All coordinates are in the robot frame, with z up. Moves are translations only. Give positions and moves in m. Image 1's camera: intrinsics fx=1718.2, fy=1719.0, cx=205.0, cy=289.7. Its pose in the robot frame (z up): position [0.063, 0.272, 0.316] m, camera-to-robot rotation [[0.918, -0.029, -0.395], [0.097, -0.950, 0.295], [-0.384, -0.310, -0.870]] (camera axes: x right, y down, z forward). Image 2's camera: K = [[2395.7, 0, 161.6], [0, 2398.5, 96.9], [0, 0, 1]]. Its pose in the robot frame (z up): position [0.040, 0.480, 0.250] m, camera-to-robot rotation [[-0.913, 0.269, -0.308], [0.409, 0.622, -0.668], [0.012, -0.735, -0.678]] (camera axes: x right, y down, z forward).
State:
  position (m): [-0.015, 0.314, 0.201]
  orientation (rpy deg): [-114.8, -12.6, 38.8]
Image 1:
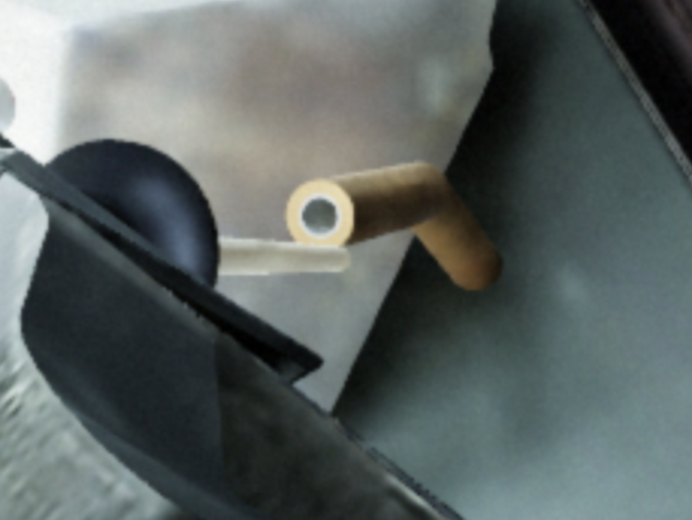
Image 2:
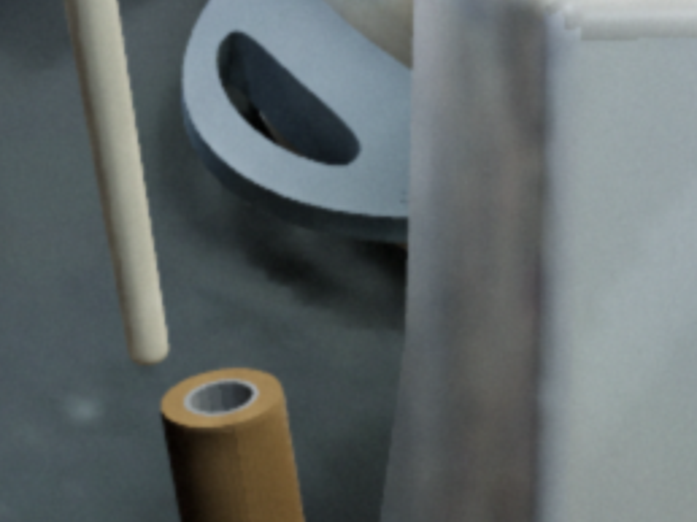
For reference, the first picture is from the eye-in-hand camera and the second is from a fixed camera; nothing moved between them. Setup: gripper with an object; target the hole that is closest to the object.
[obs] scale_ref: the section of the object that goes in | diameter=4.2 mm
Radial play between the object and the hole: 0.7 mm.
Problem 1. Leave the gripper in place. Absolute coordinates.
[-0.015, 0.314, 0.201]
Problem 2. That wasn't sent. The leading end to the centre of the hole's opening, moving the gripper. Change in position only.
[-0.004, 0.007, 0.000]
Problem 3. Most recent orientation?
[-114.8, -12.6, 38.8]
